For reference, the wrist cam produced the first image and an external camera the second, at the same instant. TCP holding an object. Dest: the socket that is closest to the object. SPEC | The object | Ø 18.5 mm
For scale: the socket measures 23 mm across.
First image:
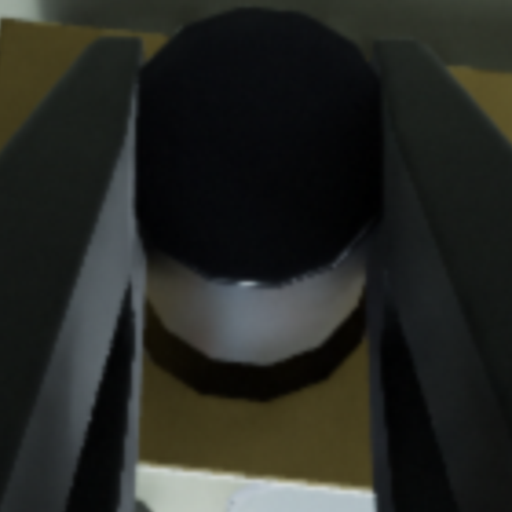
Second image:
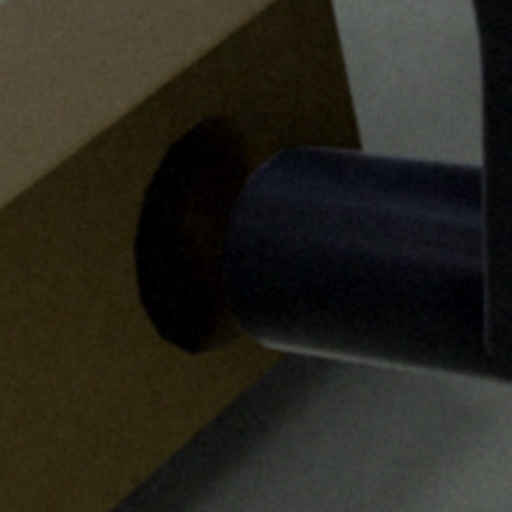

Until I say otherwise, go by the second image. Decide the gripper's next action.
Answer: It's lined up and straight, so guide it straight in.
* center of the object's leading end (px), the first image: (253, 241)
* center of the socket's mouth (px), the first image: (249, 254)
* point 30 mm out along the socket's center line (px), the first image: (247, 201)
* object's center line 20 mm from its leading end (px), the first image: (255, 203)
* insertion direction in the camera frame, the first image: [0.00, 0.33, 0.94]
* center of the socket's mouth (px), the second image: (216, 236)
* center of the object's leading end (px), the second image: (285, 247)
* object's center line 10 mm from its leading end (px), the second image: (379, 260)
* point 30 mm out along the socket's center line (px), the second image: (506, 272)
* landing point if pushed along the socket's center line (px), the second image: (214, 238)
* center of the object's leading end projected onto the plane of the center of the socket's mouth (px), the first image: (253, 254)
